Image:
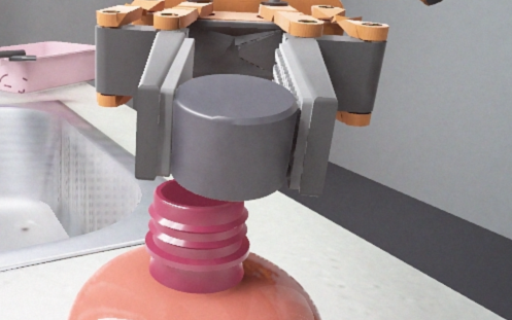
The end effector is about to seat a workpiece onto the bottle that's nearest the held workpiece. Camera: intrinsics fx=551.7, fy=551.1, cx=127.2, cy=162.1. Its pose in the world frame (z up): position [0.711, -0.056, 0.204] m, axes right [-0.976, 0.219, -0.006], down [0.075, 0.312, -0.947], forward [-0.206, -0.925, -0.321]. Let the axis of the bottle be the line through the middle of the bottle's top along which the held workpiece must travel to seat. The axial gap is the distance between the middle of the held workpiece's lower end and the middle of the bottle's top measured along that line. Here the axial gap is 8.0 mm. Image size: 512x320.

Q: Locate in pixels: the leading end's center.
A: (227, 170)

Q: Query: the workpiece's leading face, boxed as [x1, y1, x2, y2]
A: [169, 144, 286, 202]

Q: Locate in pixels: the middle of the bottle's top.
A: (198, 191)

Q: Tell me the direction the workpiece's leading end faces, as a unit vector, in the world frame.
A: [-0.04, -0.18, -0.98]

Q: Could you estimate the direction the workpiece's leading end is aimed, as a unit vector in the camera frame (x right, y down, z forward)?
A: [0.01, 0.87, 0.49]

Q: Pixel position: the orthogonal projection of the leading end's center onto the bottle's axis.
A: (200, 160)

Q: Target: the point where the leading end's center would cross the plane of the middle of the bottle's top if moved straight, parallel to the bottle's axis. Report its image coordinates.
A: (225, 203)

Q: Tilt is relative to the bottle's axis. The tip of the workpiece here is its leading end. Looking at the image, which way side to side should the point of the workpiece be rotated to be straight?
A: Right

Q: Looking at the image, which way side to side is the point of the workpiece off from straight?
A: Left

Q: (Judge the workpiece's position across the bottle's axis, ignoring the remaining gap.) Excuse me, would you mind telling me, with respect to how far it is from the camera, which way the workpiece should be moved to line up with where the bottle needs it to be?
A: Farther from the camera

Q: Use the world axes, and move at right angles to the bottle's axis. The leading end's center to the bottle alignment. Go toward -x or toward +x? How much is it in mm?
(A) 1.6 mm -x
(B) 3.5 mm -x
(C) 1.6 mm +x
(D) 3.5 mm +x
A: D

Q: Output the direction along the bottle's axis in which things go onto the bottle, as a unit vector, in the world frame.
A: [0.00, 0.00, -1.00]

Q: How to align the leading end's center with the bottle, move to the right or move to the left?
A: left

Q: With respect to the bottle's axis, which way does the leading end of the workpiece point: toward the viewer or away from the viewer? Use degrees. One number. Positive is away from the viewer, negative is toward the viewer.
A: 10

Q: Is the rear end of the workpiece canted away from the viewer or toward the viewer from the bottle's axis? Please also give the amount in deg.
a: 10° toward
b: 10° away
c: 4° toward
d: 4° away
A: a
